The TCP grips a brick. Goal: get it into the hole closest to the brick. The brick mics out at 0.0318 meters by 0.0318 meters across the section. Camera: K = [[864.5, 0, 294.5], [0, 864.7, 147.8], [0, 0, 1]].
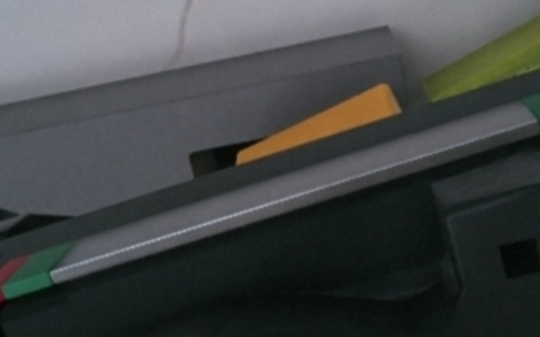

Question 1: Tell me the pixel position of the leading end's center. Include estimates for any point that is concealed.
(346, 185)
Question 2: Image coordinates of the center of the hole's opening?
(288, 215)
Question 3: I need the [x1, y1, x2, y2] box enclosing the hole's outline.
[187, 119, 386, 304]
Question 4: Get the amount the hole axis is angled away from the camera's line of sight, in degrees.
22
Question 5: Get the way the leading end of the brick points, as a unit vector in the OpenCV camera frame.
[0.01, -0.40, 0.92]
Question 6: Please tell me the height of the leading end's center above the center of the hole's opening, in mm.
4
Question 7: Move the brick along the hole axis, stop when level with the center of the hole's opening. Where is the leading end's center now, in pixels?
(346, 178)
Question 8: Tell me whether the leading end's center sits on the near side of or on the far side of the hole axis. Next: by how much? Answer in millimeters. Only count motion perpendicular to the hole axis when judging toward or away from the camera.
8 mm to the near side
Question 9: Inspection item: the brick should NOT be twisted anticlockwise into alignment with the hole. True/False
True
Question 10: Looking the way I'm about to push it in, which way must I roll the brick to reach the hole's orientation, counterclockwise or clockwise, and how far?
Clockwise, 15°.
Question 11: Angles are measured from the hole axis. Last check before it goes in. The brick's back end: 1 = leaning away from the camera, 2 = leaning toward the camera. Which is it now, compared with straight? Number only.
1
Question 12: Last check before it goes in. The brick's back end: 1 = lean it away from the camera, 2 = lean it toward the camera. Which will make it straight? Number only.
2
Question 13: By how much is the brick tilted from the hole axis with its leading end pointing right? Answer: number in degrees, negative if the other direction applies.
-2
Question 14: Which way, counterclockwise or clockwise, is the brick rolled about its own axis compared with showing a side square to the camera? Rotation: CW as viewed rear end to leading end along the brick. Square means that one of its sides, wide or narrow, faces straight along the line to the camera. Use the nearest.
counterclockwise
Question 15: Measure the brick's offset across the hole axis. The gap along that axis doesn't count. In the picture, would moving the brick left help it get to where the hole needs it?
Yes
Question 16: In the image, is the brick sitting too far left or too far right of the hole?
Right
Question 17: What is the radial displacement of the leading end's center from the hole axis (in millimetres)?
14
